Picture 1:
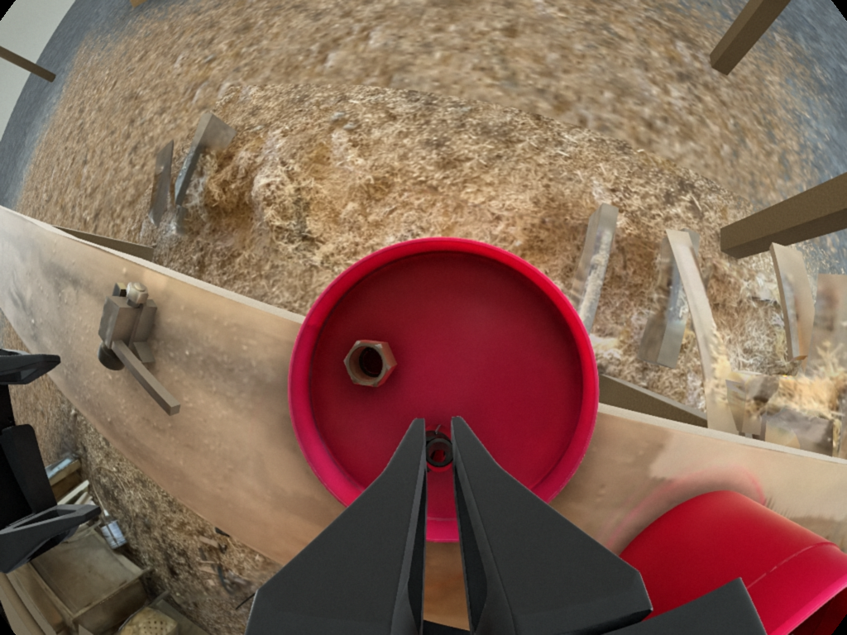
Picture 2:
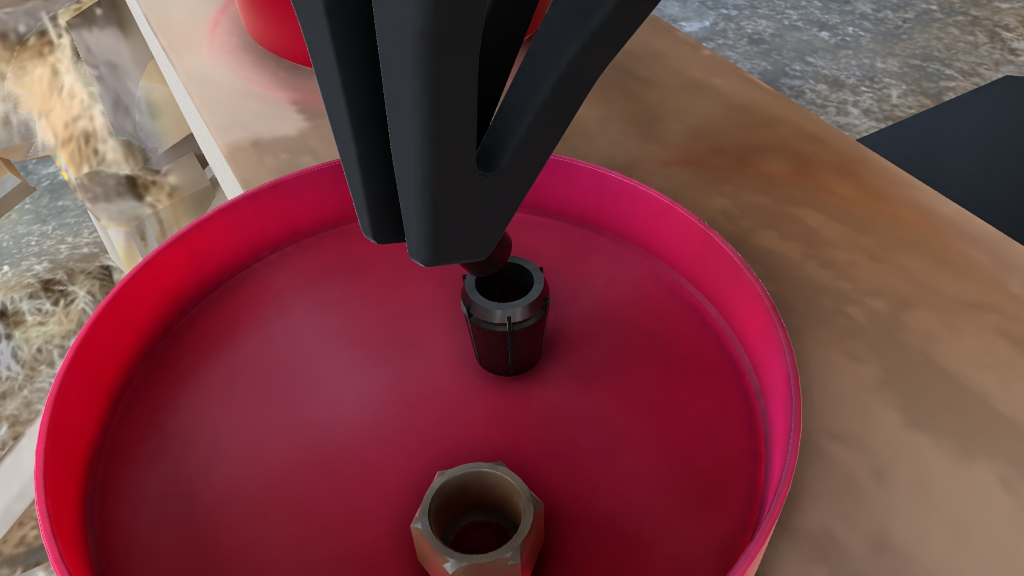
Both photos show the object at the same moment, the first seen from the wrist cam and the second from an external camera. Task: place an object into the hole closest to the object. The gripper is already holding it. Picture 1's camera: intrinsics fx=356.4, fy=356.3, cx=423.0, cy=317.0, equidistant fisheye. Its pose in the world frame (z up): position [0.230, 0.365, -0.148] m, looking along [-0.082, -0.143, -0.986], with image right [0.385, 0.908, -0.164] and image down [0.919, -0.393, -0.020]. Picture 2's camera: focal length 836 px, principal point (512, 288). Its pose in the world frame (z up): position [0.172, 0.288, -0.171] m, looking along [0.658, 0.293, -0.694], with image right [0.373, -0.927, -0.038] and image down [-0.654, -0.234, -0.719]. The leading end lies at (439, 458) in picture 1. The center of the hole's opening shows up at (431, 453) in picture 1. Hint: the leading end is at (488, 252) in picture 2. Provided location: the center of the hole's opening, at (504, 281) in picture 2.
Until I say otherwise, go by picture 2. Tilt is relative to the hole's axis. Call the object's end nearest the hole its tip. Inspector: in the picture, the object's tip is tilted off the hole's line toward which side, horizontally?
Right
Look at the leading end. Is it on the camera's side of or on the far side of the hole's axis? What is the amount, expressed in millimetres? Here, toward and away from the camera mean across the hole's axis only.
3 mm to the far side
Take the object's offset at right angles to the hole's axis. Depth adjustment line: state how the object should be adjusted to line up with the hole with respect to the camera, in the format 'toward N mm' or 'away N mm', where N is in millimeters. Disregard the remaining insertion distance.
toward 3 mm
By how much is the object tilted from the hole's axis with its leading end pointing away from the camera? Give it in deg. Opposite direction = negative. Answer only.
16.2
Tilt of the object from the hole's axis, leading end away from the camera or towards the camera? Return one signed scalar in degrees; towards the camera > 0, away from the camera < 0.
-16.2
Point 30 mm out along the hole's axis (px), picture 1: (415, 490)
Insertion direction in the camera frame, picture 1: [0.16, 0.02, 0.99]
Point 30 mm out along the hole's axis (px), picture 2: (495, 133)
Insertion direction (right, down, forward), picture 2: [0.04, 0.72, 0.69]
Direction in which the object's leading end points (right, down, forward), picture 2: [0.45, 0.42, 0.79]
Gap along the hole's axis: 5 mm
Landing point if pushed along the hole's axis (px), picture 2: (489, 272)
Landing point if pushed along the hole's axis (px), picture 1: (440, 454)
